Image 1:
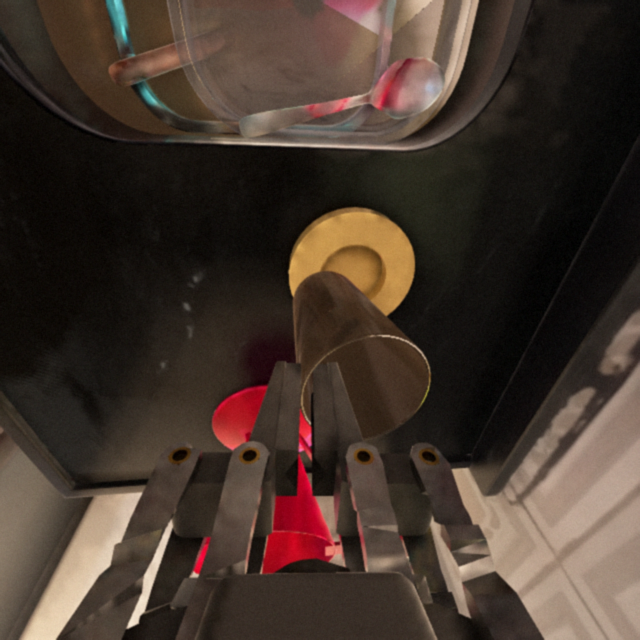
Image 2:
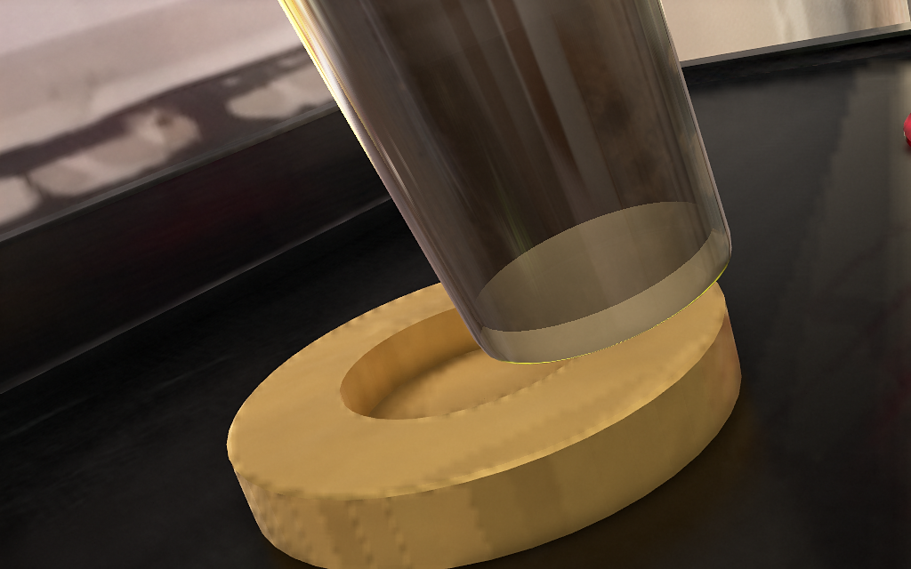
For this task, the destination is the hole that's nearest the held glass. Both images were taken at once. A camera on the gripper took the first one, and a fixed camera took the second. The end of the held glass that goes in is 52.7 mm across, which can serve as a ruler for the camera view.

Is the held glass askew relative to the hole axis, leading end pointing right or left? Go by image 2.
right
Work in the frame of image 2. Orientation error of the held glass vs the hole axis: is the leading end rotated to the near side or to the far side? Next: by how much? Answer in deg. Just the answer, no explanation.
1.3 degrees to the far side
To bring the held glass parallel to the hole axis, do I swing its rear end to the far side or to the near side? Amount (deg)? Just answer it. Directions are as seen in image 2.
1.3 degrees to the far side
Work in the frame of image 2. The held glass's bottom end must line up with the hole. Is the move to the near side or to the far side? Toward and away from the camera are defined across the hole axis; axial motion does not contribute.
far side
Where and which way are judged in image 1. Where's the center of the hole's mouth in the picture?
(352, 277)
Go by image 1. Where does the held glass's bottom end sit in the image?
(324, 300)
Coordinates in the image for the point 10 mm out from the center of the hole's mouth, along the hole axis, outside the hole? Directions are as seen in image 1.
(355, 283)
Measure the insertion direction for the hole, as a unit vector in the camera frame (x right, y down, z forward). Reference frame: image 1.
[-0.09, -0.55, 0.83]
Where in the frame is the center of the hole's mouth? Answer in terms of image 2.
(467, 349)
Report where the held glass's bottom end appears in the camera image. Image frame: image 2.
(602, 293)
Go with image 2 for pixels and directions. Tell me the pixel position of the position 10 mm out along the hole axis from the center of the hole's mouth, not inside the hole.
(453, 303)
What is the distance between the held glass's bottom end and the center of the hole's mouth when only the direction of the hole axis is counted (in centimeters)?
0.48
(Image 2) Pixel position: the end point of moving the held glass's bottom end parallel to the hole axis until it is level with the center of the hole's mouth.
(608, 316)
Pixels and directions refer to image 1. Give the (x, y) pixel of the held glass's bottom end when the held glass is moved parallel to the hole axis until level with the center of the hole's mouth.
(323, 297)
